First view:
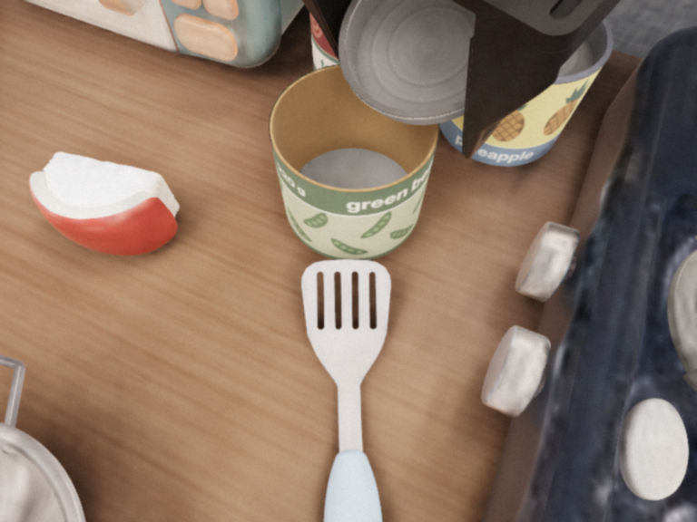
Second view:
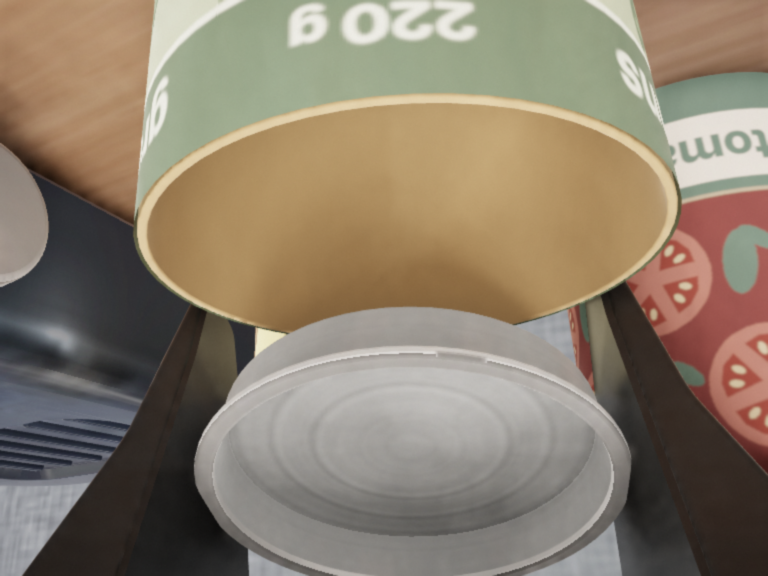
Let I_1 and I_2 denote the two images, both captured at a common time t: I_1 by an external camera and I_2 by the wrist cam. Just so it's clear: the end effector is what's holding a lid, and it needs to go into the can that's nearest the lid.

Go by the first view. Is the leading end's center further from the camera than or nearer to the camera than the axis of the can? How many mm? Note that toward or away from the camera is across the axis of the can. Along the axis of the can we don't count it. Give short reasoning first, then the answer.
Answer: The first view: leading end at (431, 48), can at (354, 122)
The second view: leading end at (410, 436), can at (405, 258)
Let g be the gap along the axis, d the offset away from the first view's camera, and s the offset to the right in the first view
s ≈ 24.6 mm
In the first view it looks 26.2 mm out along the axis: 0.7 g + 0.71 d - 0.07 s = 26.2
In the second view it looks -0.9 mm across the axis (right is positive): 0.69 d - 0.73 s = -0.9
Solving: g = 14.8 mm, d = 24.7 mm
So: 24.7 mm further
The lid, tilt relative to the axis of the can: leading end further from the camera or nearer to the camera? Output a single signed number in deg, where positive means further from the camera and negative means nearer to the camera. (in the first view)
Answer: +20
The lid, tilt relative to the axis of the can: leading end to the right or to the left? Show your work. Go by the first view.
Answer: Leading end at (431, 48)
10 mm back along its center line: (427, 31)
If it were straight, that would be at (436, 23)
The difference has a component of 7.5 px to the left
At about 2.94 px/mm, that's 7.5 / 2.94 = 2.6 mm
Its rear end leans asin(2.6 / 10) = 15° that way, so its leading end points to the right
So: Right
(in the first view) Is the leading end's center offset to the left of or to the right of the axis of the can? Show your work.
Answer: Leading end at (431, 48), can at (354, 122)
Gap along the axis ≈ 14.9 mm
Pushed straight in, it lands at (424, 82)
Its miss has a component of 64.7 px to the right
Scale that way ≈ 2.63 px/mm
Offset = 64.7 / 2.63 = 24.6 mm
So: Right
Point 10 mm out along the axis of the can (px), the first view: (354, 101)
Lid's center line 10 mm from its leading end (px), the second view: (410, 492)
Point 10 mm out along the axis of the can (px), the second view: (410, 336)
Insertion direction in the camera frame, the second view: [-0.04, -0.92, 0.39]
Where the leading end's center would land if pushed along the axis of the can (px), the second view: (405, 346)
